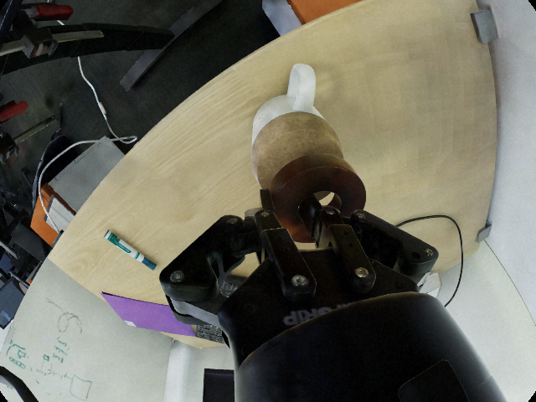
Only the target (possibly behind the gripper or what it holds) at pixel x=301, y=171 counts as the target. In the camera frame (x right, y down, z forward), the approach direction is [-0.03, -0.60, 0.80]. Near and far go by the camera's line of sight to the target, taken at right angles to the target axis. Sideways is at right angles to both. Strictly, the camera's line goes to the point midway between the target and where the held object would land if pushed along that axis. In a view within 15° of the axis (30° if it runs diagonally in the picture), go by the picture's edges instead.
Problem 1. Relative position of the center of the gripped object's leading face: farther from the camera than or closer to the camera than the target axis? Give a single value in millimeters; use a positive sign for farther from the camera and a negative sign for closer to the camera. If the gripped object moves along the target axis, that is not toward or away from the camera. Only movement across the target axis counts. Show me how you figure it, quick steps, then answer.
Leading end at (314, 194), target at (301, 171)
Gap along the axis ≈ 19.6 mm
Pushed straight on, it lands at (309, 181)
Its miss has a component of 12.6 px farther from the camera
Scale that way ≈ 0.98 px/mm
Offset = 12.6 / 0.98 = 12.9 mm
So: 12.9
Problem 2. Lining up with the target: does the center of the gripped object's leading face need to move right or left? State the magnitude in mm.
left, 3.8 mm
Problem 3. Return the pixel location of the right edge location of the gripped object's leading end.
(357, 179)
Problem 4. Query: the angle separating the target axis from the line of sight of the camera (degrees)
31 degrees
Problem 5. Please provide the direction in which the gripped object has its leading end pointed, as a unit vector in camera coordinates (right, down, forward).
[-0.09, -0.63, 0.77]
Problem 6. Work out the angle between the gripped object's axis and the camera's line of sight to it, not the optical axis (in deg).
41 degrees
